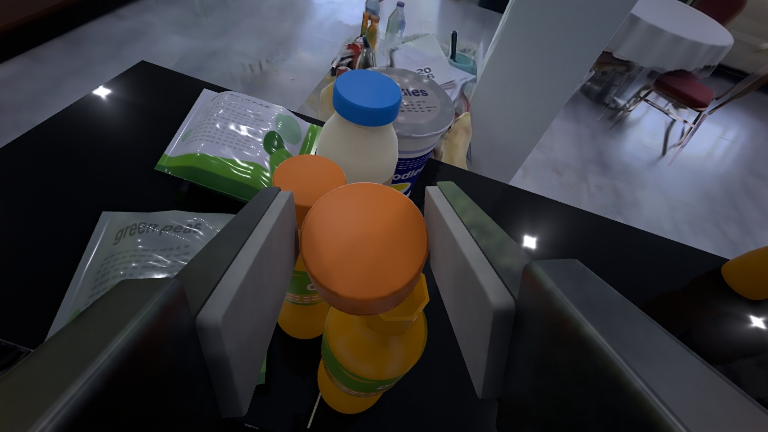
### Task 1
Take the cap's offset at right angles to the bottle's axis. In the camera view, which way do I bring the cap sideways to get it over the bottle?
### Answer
To the right
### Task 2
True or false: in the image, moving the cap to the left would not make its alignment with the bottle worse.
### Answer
False
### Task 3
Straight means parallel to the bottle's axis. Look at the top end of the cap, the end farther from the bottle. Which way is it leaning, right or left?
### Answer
Left
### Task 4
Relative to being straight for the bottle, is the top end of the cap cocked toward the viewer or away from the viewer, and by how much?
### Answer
Toward the viewer, 13°
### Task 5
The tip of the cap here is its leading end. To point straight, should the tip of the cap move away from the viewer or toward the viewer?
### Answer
toward
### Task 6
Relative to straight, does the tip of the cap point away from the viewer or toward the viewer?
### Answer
away
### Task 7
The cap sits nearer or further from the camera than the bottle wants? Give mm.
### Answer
Nearer, 10.9 mm.
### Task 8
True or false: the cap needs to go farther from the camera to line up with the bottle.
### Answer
True
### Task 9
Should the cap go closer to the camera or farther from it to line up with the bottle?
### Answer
Farther
